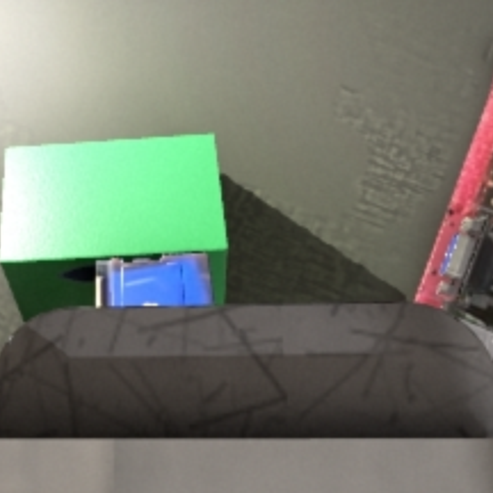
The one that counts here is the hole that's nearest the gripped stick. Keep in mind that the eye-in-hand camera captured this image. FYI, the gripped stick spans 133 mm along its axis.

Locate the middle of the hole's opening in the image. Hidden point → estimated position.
[121, 272]
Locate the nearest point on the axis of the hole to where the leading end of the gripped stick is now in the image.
[121, 281]
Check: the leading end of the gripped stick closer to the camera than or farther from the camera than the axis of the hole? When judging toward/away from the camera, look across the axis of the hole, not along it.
Closer
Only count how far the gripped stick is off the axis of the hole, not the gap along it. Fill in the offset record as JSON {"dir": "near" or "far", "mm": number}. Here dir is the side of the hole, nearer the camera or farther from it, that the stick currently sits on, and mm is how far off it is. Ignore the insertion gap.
{"dir": "near", "mm": 13}
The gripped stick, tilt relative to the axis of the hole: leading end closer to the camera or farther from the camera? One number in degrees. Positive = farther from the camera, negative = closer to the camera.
14
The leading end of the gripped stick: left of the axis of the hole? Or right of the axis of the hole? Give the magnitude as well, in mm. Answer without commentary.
Right, 9 mm
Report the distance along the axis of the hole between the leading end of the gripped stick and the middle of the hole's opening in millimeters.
3 mm
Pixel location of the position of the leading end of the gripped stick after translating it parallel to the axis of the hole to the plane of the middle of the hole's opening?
[151, 250]
